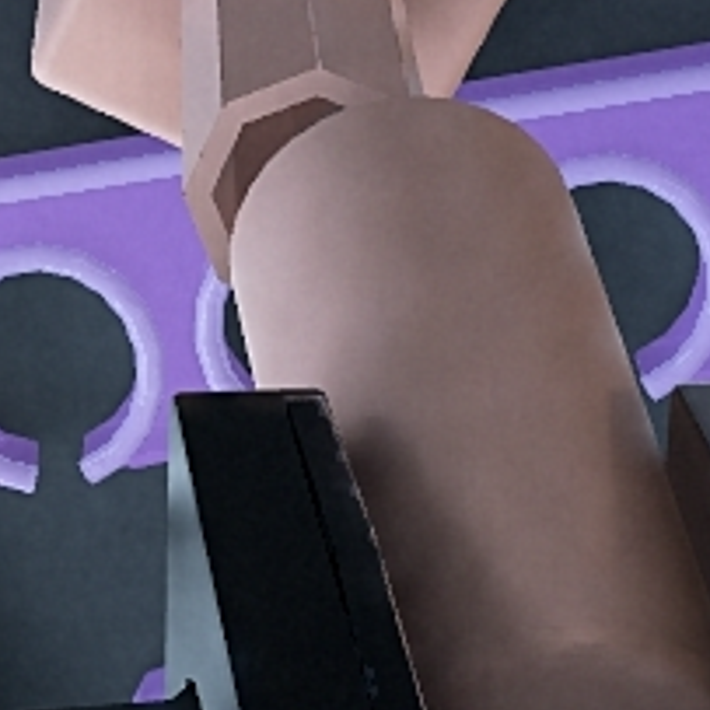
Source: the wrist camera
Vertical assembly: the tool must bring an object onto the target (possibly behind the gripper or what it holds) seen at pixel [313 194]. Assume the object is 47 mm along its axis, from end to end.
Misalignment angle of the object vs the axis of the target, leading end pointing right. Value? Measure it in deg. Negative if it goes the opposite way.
-3
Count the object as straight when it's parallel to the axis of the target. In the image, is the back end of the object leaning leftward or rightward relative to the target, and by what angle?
Rightward, 3°
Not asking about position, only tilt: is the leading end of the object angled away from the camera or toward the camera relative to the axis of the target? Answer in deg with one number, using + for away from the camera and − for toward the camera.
-12
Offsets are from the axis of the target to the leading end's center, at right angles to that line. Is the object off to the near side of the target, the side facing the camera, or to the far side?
far
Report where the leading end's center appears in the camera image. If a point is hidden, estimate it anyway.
[402, 249]
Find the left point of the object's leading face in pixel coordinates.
[231, 281]
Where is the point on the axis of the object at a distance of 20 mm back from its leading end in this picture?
[461, 454]
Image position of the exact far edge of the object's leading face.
[421, 394]
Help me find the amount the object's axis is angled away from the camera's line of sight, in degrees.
31
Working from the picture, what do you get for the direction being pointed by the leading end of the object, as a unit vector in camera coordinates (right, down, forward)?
[0.01, -0.53, 0.85]
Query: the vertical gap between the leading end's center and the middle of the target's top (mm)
4
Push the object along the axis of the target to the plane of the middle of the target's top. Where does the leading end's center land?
[398, 227]
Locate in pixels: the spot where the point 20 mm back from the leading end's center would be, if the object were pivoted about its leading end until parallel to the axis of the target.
[426, 382]
